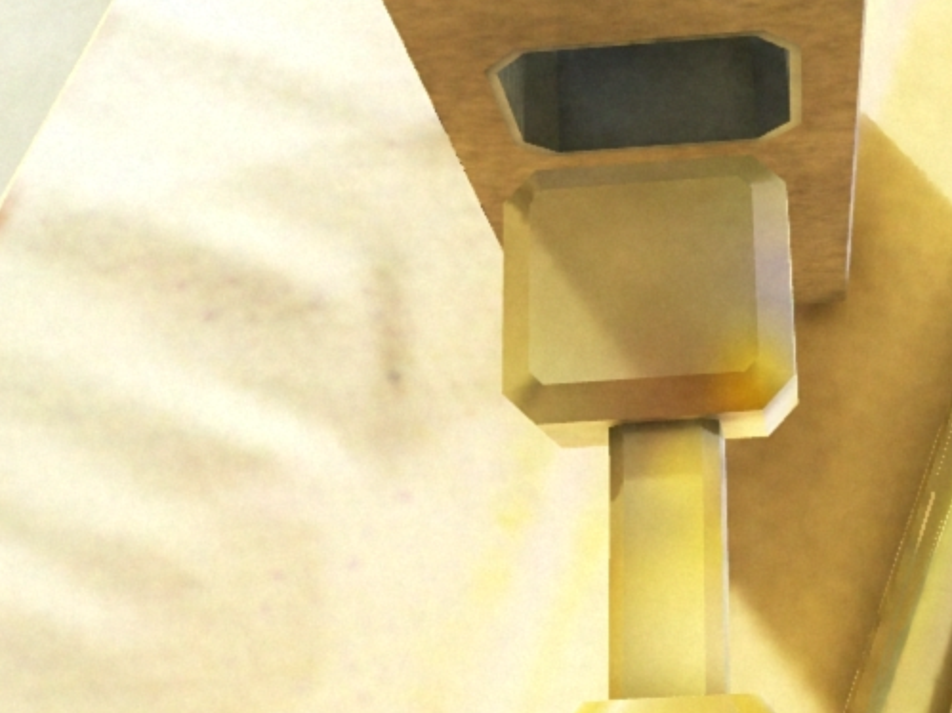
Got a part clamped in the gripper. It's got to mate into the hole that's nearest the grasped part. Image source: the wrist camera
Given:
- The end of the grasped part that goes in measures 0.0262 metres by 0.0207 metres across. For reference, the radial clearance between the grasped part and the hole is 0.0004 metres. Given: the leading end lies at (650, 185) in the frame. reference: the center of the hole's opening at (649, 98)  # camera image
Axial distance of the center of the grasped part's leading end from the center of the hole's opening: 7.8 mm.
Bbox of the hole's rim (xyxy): [489, 32, 791, 155]
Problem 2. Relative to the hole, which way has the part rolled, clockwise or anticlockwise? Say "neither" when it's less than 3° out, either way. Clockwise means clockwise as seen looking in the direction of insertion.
neither
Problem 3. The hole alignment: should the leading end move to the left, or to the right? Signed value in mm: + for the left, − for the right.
-0.2
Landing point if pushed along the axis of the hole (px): (647, 112)
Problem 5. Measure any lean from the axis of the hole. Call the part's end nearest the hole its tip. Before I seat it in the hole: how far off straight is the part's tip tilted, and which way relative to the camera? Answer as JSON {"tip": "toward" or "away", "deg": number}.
{"tip": "toward", "deg": 6}
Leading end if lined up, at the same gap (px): (652, 172)
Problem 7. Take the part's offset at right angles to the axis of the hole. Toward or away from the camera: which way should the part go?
Toward the camera
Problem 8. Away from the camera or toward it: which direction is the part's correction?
Toward the camera.
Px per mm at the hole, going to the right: 10.4
